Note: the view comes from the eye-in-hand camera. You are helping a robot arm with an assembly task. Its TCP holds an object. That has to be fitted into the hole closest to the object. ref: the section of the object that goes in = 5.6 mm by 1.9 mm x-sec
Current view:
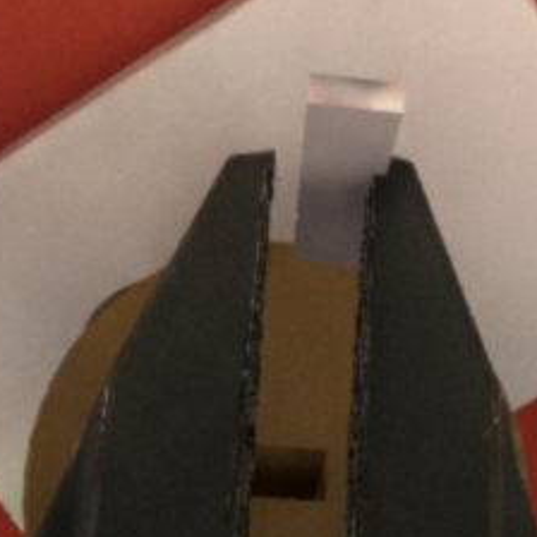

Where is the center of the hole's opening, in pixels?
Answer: (281, 472)

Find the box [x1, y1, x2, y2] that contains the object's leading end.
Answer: [298, 240, 360, 270]

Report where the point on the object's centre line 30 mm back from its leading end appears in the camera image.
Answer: (362, 99)

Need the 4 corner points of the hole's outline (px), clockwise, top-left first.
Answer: (237, 442), (328, 450), (326, 502), (232, 494)

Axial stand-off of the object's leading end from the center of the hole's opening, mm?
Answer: 32.4 mm

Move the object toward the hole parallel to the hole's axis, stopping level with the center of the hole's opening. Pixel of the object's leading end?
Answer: (290, 426)

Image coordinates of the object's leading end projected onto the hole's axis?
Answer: (320, 305)

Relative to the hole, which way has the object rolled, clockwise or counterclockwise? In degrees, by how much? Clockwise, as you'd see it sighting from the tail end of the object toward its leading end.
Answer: clockwise, 1°

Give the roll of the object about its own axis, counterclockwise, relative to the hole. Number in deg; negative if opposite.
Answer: -1

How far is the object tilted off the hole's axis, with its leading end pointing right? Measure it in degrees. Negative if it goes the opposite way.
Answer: 0

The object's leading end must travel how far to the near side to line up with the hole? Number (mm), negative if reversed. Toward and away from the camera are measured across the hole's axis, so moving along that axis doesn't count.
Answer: 4.1

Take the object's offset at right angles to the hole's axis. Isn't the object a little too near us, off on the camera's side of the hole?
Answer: No

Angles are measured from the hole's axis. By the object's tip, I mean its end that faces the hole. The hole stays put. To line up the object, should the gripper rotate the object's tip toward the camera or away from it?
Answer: Rotate the tip 9° toward the camera.

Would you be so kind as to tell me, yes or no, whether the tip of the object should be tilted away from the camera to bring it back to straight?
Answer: No
